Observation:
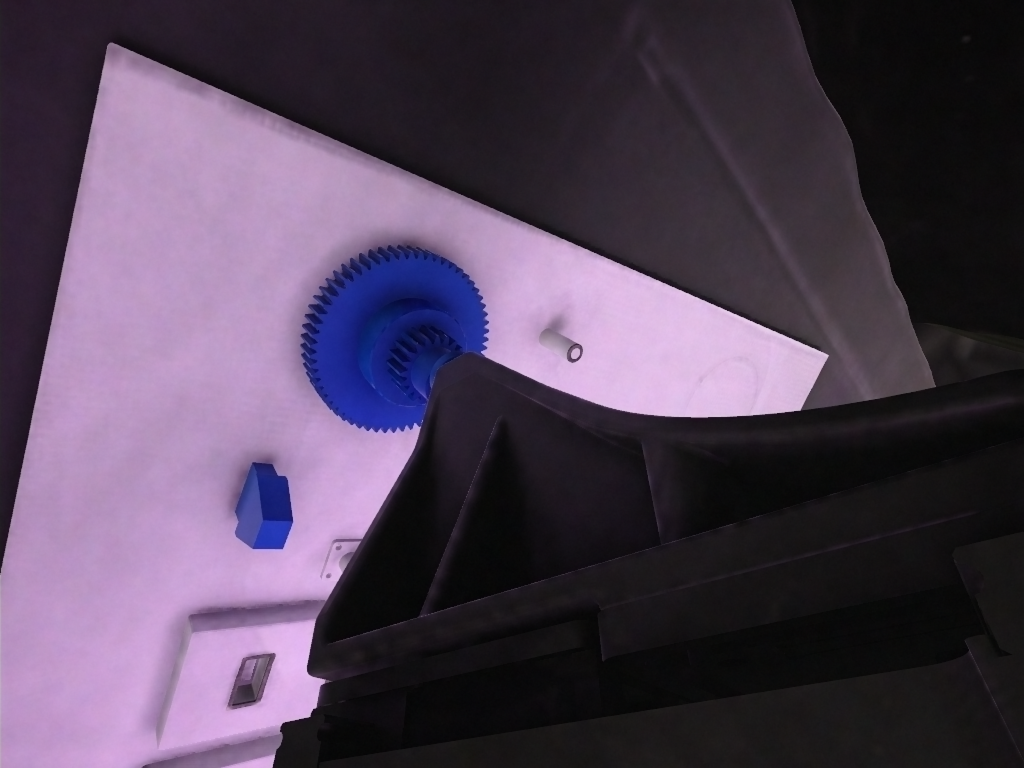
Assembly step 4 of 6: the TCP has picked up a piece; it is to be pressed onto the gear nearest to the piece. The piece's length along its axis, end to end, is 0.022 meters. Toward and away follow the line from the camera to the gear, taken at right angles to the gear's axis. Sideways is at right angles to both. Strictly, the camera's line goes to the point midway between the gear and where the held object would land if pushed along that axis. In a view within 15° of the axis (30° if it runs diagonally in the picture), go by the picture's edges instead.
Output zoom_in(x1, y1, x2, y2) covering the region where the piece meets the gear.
zoom_in(400, 310, 540, 450)
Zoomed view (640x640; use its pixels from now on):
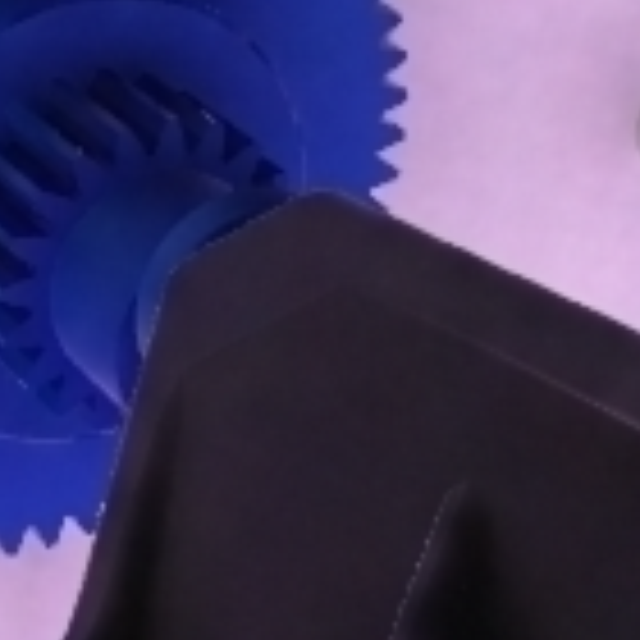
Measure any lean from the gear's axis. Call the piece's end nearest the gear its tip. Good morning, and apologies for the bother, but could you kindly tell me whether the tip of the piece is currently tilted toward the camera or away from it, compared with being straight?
Away
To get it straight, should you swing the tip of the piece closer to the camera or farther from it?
closer
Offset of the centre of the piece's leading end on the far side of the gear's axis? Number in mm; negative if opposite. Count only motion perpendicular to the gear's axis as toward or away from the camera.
-3.3
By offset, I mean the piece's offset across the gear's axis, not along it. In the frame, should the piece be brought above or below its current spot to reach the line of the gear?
Below
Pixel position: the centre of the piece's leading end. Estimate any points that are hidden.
(243,298)
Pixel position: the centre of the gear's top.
(231,340)
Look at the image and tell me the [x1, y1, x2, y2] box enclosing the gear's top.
[120, 226, 338, 452]
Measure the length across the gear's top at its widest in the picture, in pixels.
247
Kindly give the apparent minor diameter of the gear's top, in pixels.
194
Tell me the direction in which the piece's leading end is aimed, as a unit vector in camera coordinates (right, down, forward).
[-0.51, -0.35, 0.78]
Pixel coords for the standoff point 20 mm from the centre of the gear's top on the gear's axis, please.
(395,479)
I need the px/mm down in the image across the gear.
16.1
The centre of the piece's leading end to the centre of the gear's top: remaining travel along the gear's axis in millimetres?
2.5 mm
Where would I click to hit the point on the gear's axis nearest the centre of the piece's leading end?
(250,356)
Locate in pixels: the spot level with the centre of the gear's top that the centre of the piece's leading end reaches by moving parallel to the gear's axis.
(224,282)
